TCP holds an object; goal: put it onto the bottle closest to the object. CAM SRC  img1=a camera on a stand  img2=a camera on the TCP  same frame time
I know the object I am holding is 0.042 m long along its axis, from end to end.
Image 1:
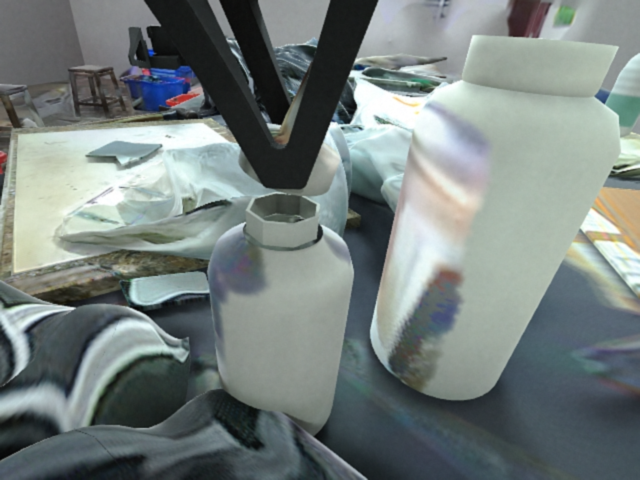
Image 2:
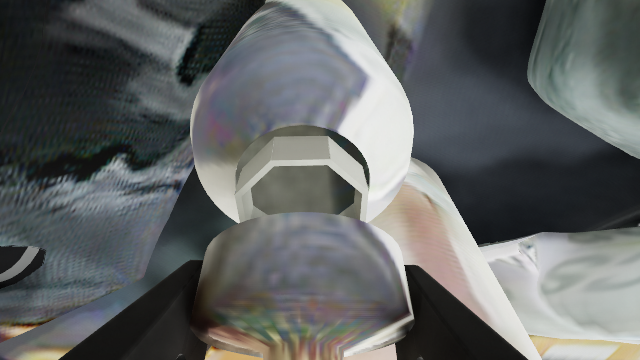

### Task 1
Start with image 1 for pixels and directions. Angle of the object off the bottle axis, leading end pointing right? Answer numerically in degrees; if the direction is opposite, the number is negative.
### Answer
-14
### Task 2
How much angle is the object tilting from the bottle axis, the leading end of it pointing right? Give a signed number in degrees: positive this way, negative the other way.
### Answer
-14
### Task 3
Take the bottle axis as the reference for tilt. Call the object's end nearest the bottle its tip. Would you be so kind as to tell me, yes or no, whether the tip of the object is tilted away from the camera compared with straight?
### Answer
Yes
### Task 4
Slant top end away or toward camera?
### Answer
away
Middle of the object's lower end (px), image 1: (285, 173)
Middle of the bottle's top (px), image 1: (284, 206)
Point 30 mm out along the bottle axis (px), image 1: (285, 133)
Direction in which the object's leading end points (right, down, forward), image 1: [-0.32, 0.80, 0.51]
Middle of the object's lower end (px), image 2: (304, 263)
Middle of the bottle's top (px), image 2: (302, 214)
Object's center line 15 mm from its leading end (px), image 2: (303, 347)
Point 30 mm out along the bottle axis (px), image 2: (300, 341)
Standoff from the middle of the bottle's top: 14.3 mm
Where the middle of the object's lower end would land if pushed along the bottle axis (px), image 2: (305, 214)
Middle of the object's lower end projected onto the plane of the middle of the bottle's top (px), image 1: (284, 206)
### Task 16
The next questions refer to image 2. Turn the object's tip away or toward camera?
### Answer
away
